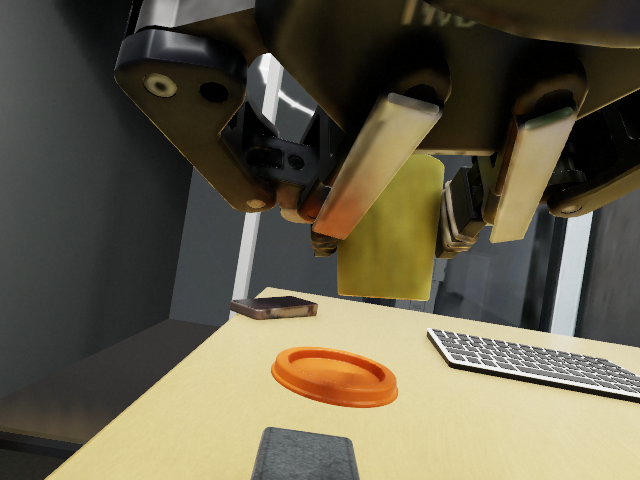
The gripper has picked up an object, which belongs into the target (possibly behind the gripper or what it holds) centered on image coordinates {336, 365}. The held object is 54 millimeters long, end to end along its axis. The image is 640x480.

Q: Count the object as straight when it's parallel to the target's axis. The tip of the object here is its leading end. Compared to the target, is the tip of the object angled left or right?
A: Right.
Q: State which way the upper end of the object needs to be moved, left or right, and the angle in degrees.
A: Right, 6.3 degrees
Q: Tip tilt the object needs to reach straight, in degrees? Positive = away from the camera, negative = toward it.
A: +7.7°
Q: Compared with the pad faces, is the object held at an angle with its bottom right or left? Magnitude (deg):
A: 3.4° left
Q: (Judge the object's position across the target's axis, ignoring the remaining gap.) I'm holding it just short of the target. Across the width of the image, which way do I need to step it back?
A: To the left.
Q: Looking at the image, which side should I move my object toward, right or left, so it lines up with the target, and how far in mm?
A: Left, 14 mm
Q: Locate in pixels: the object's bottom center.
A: (382, 297)
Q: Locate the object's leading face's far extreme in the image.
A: (381, 298)
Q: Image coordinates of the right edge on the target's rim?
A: (385, 375)
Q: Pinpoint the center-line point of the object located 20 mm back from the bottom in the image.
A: (384, 248)
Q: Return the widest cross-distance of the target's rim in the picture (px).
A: 96
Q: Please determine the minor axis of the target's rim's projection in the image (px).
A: 30
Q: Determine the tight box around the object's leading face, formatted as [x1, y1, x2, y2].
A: [337, 294, 429, 301]
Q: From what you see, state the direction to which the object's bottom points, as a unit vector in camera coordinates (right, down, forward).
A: [-0.07, 0.99, -0.14]
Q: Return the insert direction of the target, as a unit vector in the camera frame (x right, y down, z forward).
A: [-0.16, 0.99, 0.00]
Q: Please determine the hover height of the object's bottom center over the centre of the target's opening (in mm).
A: 30
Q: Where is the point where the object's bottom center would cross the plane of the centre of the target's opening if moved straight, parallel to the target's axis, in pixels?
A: (370, 372)
